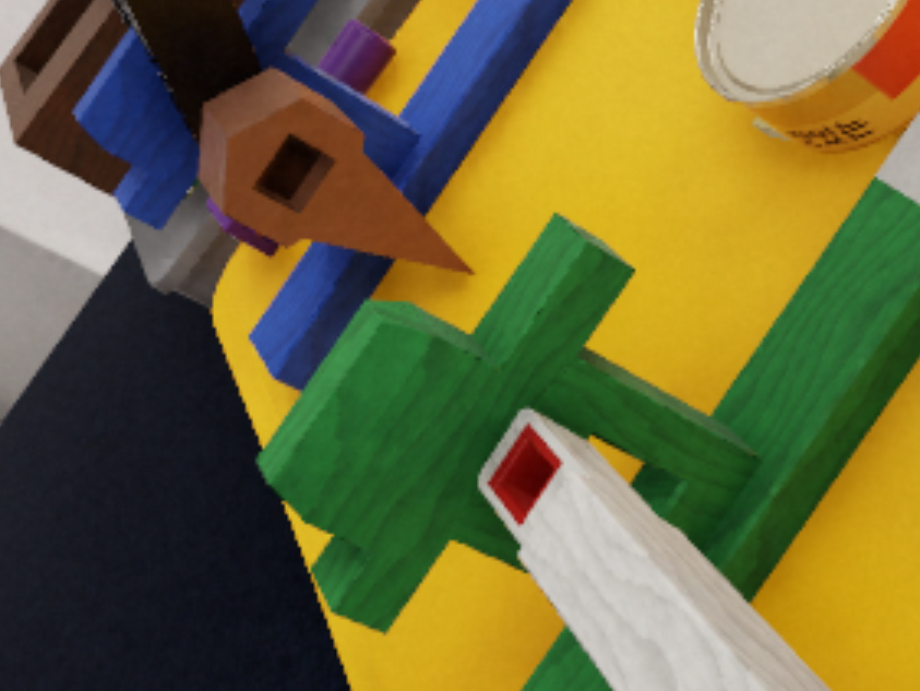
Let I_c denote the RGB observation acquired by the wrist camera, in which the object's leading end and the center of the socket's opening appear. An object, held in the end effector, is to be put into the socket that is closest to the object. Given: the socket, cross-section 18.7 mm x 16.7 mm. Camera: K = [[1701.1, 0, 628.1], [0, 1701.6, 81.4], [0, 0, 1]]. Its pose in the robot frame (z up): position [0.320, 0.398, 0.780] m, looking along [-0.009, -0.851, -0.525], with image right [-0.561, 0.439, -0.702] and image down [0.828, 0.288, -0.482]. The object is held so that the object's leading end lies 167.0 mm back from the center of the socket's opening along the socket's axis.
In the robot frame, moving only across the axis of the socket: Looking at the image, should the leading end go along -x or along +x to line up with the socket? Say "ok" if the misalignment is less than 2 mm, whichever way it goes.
ok

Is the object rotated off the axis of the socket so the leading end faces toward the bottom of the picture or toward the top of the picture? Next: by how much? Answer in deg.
Down, 7°

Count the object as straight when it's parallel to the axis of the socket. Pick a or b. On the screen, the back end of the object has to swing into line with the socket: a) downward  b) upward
a

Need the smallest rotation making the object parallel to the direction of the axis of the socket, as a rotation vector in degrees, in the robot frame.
[-7, 0, -3]

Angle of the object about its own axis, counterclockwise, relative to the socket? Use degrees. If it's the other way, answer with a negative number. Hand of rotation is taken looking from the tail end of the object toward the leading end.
-1

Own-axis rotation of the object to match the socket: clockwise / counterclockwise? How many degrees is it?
Counterclockwise, 1°

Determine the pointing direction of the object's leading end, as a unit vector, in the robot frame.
[0.05, -0.99, -0.12]

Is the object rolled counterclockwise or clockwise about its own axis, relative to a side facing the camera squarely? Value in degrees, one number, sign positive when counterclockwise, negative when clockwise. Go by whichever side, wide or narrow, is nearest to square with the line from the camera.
18

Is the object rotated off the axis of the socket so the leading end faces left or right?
Right
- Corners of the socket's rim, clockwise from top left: [289, 133], [336, 160], [300, 214], [251, 188]
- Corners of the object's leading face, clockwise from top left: [521, 405], [574, 436], [530, 503], [476, 473]
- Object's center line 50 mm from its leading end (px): [619, 567]
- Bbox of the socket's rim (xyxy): [251, 133, 336, 214]
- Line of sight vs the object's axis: 30°
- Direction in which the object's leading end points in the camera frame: [-0.37, -0.19, 0.91]
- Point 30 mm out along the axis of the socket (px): [325, 211]
